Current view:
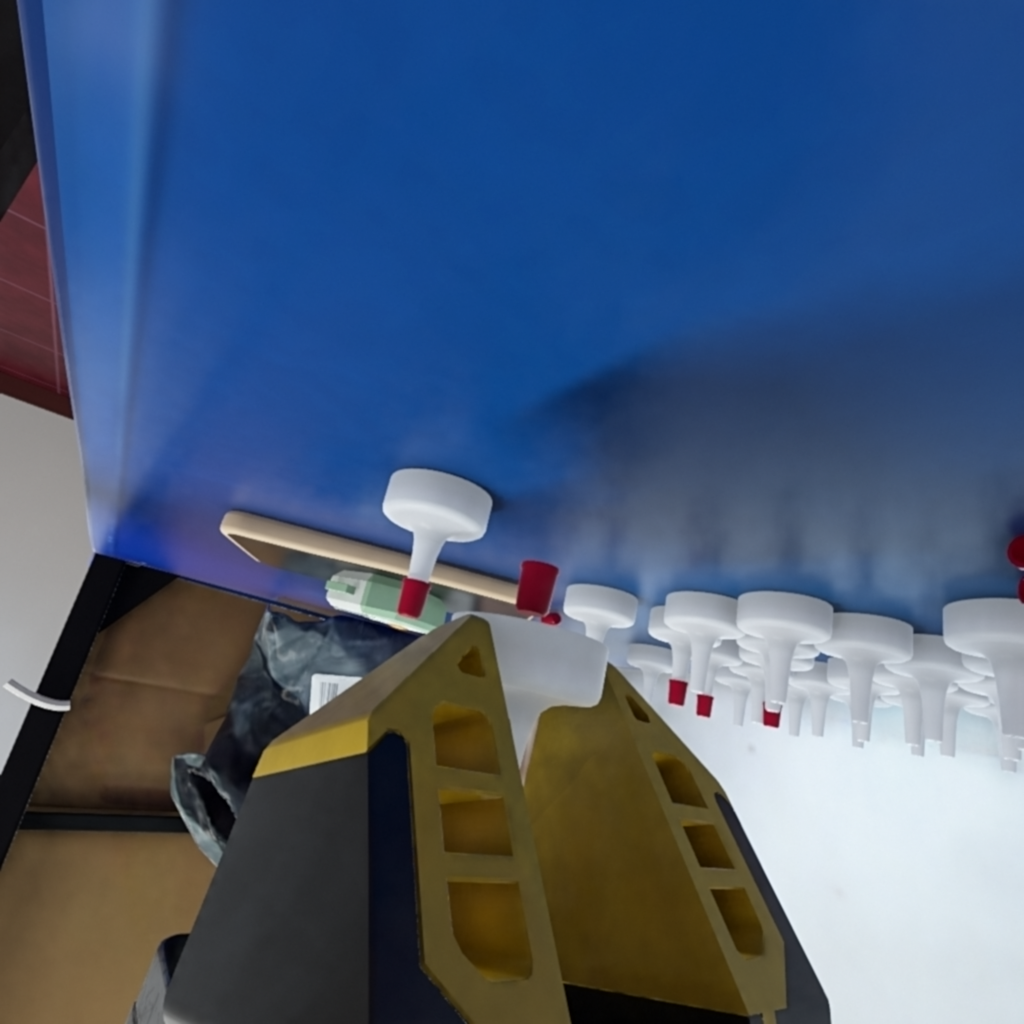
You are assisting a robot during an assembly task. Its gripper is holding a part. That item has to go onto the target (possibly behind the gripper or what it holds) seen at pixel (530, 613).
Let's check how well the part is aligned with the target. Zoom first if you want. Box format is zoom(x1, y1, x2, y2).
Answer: zoom(440, 550, 670, 780)
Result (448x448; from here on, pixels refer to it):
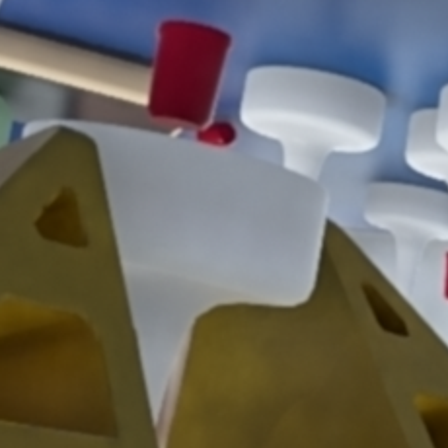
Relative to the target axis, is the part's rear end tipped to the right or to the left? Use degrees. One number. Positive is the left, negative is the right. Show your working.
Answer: Leading end at [175, 161]
10 mm back along its center line: [155, 258]
If it were straight, that would be at [155, 258]
The difference has a component of 0.7 px to the left
At about 9.88 px/mm, that's 0.7 / 9.88 = 0.1 mm
Its rear end leans asin(0.1 / 10) = 1° that way, so its leading end points to the right
So: +1
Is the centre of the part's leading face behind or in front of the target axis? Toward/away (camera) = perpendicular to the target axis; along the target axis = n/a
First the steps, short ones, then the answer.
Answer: Leading end at [175, 161], target at [177, 124]
Gap along the axis ≈ 4.4 mm
Pushed straight on, it lands at [183, 119]
Its miss has a component of 5.8 px toward the viewer
Scale that way ≈ 1.62 px/mm
Offset = 5.8 / 1.62 = 3.6 mm
So: in front
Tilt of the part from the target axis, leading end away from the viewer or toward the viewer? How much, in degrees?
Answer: 0°
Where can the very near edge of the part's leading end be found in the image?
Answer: [180, 137]
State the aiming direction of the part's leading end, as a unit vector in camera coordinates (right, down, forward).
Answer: [0.22, -0.92, 0.32]
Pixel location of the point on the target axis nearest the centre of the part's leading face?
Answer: [168, 164]
